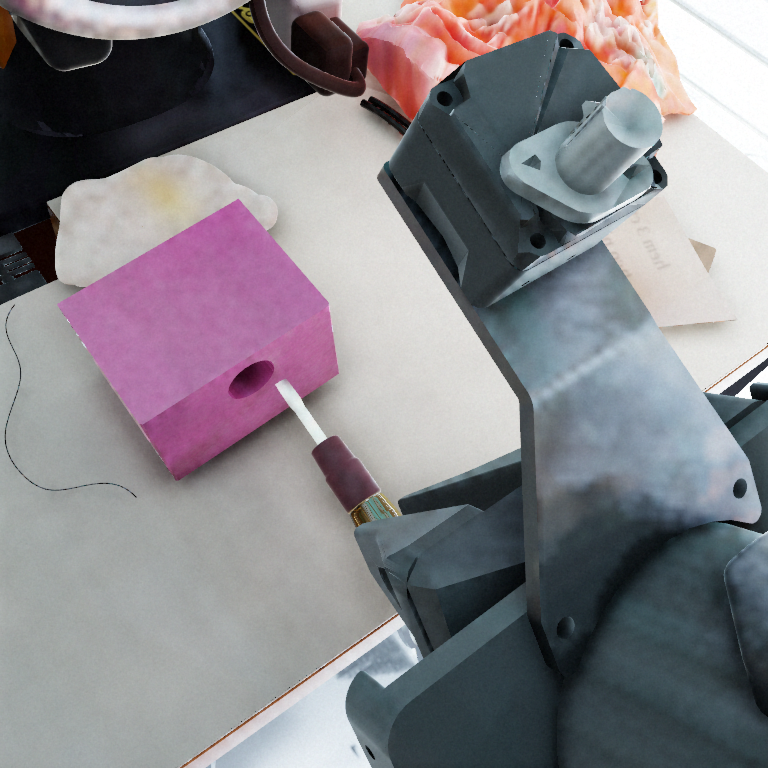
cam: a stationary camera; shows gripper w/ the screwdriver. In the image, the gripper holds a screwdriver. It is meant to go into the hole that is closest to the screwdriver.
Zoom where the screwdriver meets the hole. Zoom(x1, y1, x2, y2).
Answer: zoom(210, 310, 390, 490)
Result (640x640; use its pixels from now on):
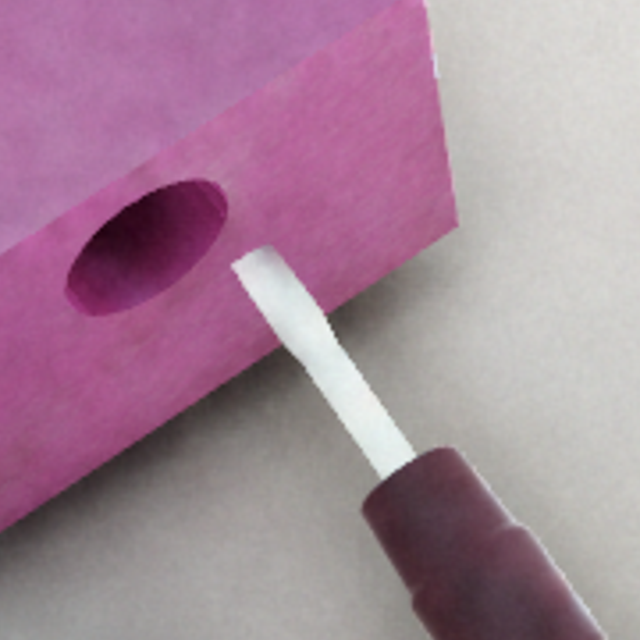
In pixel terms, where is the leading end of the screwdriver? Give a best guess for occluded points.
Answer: [251, 254]
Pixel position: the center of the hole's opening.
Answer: [147, 248]
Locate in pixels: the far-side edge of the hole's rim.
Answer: [176, 282]
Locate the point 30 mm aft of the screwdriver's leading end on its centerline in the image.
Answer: [463, 558]
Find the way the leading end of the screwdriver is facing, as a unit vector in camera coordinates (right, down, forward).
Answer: [-0.57, -0.79, 0.23]
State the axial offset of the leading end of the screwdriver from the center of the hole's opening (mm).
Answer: 2.2 mm
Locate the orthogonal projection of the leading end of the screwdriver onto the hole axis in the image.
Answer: [163, 268]
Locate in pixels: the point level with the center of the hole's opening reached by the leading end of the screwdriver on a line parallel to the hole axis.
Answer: [235, 234]
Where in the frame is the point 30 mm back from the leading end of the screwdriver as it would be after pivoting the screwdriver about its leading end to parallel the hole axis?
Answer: [471, 531]
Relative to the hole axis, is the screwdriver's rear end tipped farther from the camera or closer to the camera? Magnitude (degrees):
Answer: farther, 9.5°
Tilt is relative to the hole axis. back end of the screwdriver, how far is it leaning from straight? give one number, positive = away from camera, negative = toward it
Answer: +9.5°
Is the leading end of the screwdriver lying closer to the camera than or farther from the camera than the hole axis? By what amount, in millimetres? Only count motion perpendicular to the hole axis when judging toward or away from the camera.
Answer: farther, 7.2 mm
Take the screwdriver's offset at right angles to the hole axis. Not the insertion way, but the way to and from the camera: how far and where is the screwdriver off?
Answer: 7.2 mm too far from the camera
